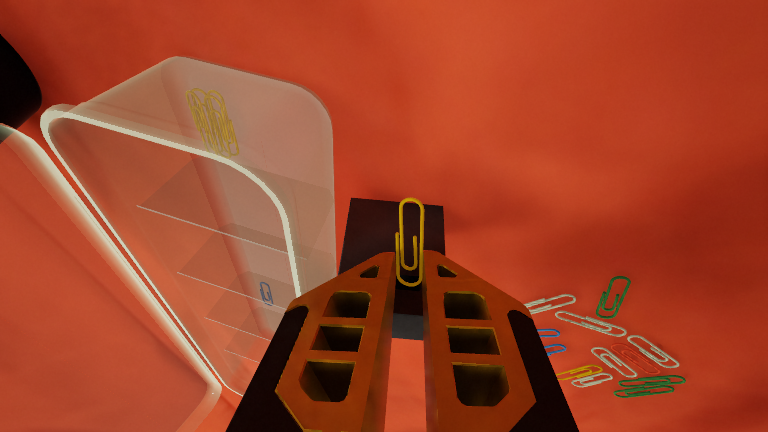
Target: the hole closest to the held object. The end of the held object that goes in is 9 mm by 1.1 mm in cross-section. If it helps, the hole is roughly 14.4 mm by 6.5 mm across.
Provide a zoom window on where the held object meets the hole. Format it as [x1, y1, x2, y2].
[330, 200, 490, 360]
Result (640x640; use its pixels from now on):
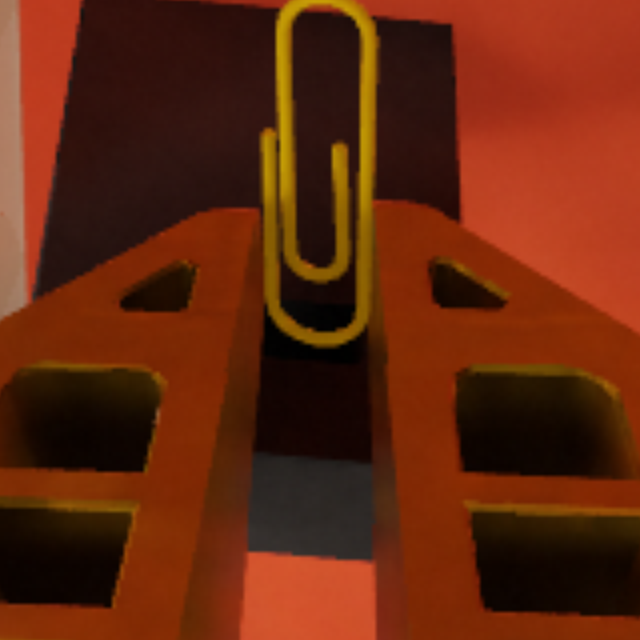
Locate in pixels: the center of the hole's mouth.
(291, 329)
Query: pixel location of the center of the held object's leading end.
(317, 343)
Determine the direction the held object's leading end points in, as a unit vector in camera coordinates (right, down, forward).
[0.04, 0.84, 0.54]
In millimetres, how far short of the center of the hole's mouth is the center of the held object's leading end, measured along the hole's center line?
11.5 mm
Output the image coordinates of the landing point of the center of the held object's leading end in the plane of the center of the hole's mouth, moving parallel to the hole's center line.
(303, 409)
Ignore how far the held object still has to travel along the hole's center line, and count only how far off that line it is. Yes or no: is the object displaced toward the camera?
Yes
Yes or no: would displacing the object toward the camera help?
No
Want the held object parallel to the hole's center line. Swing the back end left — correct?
No
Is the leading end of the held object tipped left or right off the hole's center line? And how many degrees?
Right, 9°
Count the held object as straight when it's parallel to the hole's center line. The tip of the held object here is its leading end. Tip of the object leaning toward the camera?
Yes
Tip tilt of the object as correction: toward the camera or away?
As correction, the tip should be tilted 15° away from the camera.
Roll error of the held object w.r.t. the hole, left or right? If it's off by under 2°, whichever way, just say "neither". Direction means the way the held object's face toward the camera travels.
Left
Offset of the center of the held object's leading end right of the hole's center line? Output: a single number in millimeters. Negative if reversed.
2.5
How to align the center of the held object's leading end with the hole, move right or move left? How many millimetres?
Left, 2.5 mm
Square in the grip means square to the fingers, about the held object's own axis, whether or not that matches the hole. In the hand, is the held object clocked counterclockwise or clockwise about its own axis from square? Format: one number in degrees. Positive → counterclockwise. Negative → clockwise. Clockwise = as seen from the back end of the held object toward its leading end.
-10
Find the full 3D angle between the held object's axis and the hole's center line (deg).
18°
